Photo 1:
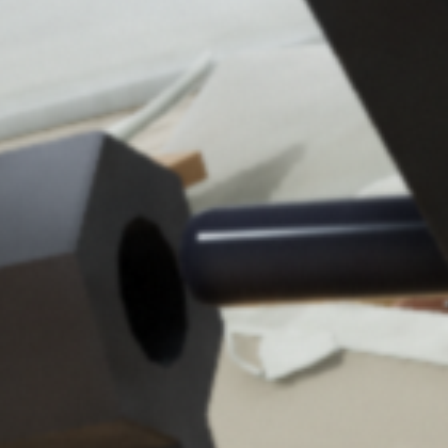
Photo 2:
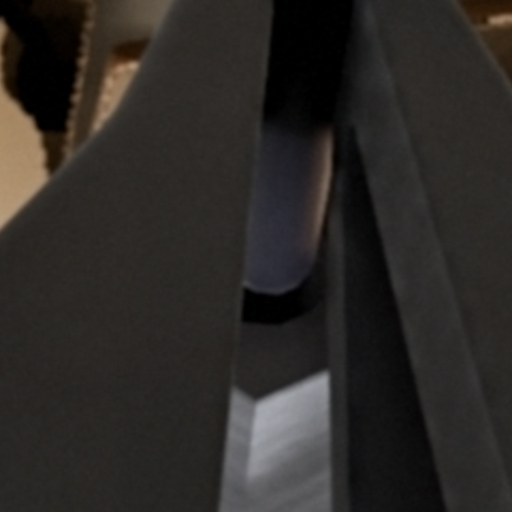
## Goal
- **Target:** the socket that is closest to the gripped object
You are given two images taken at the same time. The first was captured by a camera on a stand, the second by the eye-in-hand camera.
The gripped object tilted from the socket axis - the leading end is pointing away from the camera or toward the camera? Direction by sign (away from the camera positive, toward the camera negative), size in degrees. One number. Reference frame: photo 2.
-8
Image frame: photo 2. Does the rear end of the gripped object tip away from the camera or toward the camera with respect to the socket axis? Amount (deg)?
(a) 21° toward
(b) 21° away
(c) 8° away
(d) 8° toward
c
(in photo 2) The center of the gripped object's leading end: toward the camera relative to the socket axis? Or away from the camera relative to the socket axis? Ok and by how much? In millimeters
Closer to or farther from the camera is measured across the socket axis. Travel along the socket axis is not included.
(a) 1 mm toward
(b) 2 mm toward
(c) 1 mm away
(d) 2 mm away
b
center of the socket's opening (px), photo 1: (153, 291)
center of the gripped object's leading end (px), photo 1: (190, 259)
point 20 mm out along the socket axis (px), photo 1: (403, 239)
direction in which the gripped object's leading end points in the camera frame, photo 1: [-0.91, 0.03, 0.41]
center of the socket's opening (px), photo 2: (265, 263)
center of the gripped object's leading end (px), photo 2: (267, 263)
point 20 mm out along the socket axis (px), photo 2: (280, 144)
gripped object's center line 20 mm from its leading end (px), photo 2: (289, 111)
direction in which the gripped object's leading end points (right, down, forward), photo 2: [-0.05, 0.60, 0.80]
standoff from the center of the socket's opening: 4 mm
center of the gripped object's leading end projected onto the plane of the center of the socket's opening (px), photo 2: (265, 283)
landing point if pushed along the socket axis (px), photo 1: (145, 268)
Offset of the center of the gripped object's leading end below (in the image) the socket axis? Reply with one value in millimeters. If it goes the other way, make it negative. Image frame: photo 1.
-2
